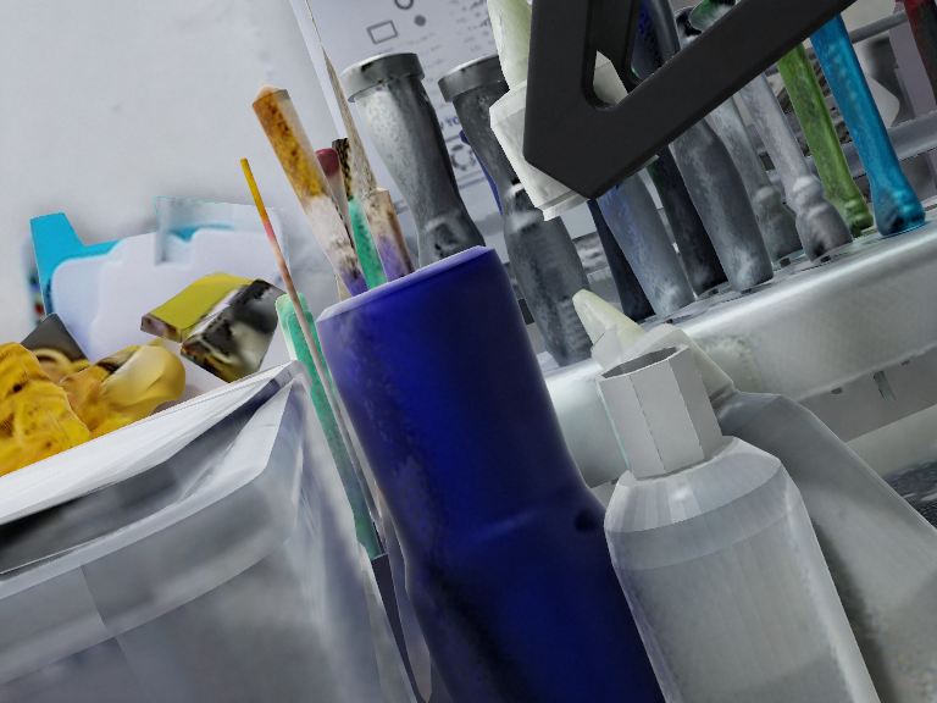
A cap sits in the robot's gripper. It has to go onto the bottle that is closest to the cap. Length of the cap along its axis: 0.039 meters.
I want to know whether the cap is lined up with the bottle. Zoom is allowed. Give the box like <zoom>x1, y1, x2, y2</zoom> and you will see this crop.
<zoom>290, 10, 870, 590</zoom>
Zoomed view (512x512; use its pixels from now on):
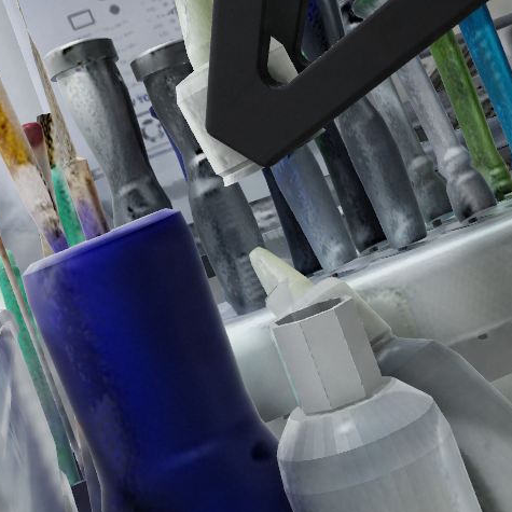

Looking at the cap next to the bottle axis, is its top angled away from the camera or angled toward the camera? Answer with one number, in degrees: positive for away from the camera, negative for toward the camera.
-4

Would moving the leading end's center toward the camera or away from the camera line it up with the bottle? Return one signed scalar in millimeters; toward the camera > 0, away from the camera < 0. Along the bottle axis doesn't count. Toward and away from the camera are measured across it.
0

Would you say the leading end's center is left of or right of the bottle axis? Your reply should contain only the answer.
right

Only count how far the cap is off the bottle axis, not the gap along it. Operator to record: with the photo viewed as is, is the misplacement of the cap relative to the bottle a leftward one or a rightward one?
Rightward

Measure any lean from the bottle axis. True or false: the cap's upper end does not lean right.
true

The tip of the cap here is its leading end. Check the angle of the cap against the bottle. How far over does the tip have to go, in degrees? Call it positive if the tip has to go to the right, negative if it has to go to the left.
-8°

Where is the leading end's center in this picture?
(274, 157)

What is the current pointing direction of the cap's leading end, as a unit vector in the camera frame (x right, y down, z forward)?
[0.49, 0.86, 0.13]

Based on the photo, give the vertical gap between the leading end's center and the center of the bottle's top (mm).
31

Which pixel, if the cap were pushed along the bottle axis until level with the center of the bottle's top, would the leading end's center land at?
(329, 304)

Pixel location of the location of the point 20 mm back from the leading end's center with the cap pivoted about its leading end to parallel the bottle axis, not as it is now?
(238, 61)
